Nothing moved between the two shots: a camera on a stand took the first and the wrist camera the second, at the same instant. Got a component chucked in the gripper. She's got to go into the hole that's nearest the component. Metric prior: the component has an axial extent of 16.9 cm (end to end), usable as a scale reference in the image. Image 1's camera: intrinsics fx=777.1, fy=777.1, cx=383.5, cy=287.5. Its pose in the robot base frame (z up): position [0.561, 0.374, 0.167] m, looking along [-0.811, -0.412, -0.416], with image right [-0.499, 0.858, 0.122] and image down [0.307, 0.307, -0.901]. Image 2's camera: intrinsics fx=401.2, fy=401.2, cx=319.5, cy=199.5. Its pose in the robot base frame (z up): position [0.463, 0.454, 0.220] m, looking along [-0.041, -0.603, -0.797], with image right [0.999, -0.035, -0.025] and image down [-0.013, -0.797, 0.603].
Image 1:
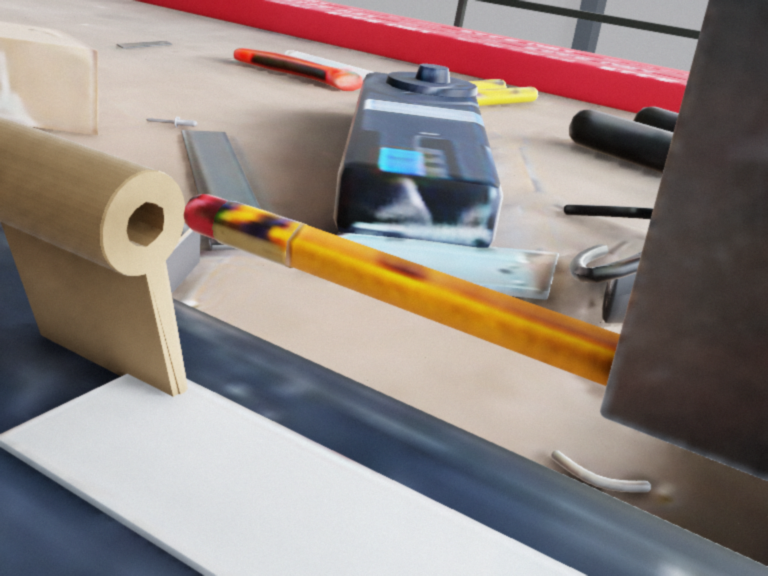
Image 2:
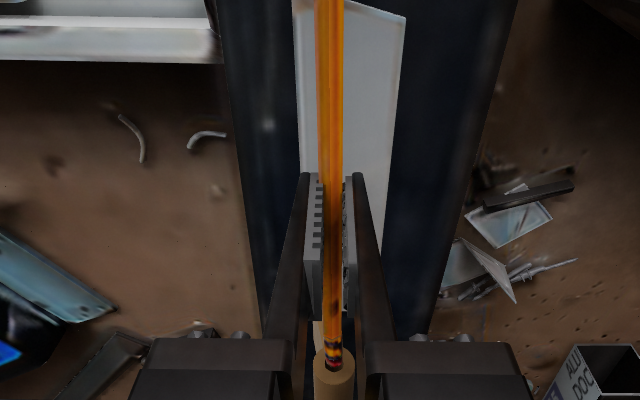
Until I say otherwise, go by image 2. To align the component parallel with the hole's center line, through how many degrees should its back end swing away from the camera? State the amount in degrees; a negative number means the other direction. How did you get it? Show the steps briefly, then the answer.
If it were straight, the component would be seen about 31° from end-on
It's seen about 31° from end-on
Its back end leans 31 - 31 = 0°
So: 0
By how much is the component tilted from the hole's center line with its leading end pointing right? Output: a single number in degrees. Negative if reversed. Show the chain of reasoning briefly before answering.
Leading end at [334, 361]
50 mm back along its center line: [332, 289]
If it were straight, that would be at [335, 290]
The difference has a component of 3.0 px left
At about 2.58 px/mm, that's 3.0 / 2.58 = 1.2 mm
Its back end leans asin(1.2 / 50) = 1° that way, so its leading end points right
So: 1
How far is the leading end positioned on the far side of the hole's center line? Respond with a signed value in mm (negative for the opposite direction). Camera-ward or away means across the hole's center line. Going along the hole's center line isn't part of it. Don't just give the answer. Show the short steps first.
Image 2: leading end at [334, 361], hole at [334, 363]
Image 1: leading end at [194, 210], hole at [146, 224]
Let g be the gap along the axis, d the offset away from image 2's camera, and s the offset to the right in image 2
s ≈ 0.0 mm
In image 2 it looks 0.8 mm out along the axis: 0.51 g + 0.86 d = 0.8
In image 1 it looks 6.8 mm out along the axis: 0.73 g + 0.33 d - 0.6 s = 6.8
Solving: g = 12.2 mm, d = -6.3 mm
So: -6.3
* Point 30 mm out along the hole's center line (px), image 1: [270, 272]
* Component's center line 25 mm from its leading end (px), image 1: [308, 251]
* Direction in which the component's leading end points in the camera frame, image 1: [-0.86, -0.31, 0.41]
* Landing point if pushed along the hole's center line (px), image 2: [333, 375]
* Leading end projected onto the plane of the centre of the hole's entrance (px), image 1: [146, 192]
